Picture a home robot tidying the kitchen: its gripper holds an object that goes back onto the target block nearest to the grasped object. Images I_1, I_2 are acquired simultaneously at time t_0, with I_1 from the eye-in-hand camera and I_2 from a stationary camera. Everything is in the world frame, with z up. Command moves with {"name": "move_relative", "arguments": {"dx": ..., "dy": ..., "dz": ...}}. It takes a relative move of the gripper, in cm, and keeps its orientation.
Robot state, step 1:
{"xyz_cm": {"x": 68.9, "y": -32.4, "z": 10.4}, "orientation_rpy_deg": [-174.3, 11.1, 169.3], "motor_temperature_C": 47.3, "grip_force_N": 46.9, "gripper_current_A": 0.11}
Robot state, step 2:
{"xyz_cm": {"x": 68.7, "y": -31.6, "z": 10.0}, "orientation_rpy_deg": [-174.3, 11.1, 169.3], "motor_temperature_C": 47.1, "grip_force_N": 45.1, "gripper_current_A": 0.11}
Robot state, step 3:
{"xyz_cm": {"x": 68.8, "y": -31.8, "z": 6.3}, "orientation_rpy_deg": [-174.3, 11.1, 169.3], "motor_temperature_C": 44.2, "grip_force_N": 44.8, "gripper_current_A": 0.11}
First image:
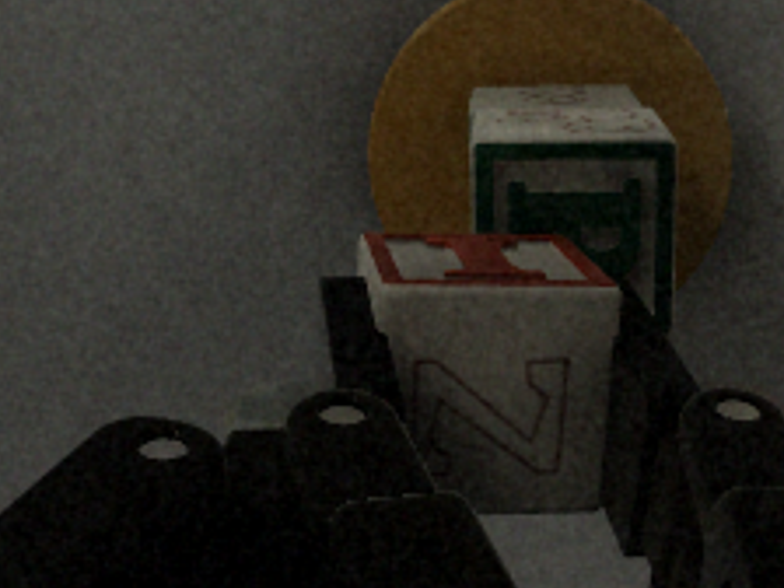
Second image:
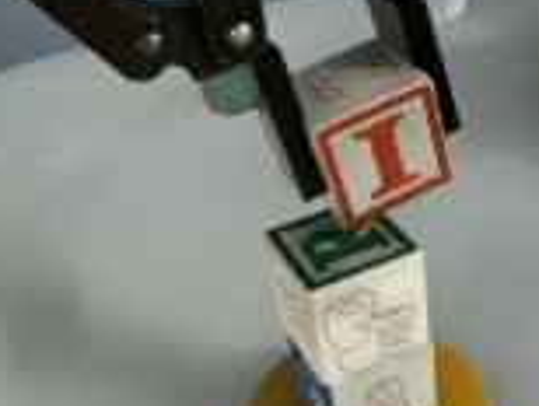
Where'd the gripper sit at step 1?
{"x": 68.9, "y": -32.4, "z": 10.4}
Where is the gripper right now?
{"x": 68.8, "y": -31.8, "z": 6.3}
